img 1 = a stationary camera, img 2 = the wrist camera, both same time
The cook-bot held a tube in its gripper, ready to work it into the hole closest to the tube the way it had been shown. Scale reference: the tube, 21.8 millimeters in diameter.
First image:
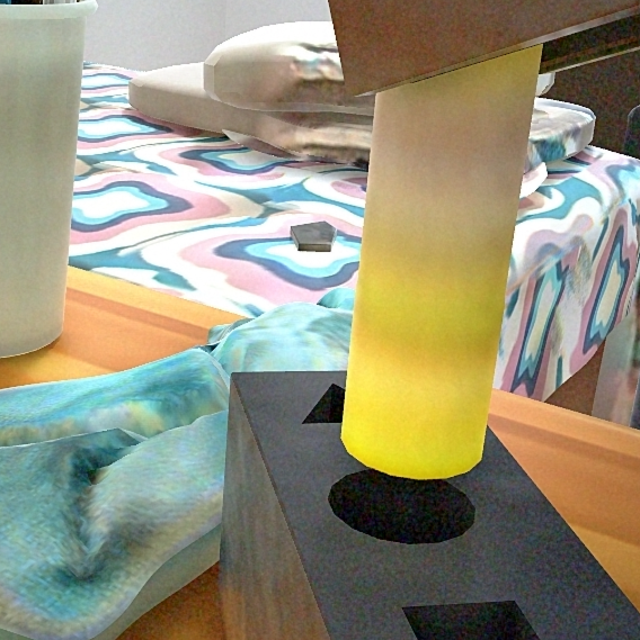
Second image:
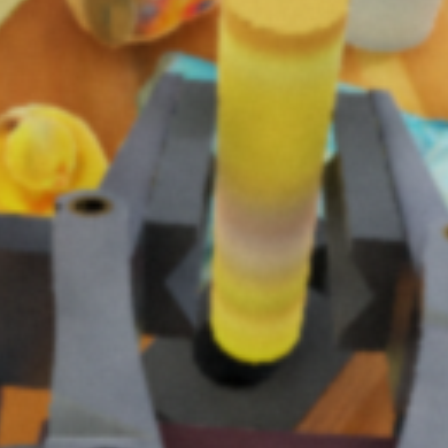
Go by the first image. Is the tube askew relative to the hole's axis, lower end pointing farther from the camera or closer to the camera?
farther

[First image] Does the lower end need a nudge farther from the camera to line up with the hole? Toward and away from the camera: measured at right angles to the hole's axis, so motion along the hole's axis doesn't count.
no

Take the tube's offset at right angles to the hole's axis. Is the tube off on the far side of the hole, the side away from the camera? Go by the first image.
Yes

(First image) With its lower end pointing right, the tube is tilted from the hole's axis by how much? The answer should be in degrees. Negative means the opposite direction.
0
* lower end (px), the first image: (411, 444)
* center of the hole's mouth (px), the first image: (401, 504)
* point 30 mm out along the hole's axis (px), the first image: (423, 324)
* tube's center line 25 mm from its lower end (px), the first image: (429, 296)
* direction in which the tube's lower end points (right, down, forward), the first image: [-0.07, 0.93, 0.37]
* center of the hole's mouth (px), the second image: (236, 350)
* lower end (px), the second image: (256, 325)
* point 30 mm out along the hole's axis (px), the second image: (244, 280)
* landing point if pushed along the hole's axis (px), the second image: (253, 342)
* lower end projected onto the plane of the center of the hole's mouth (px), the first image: (405, 488)
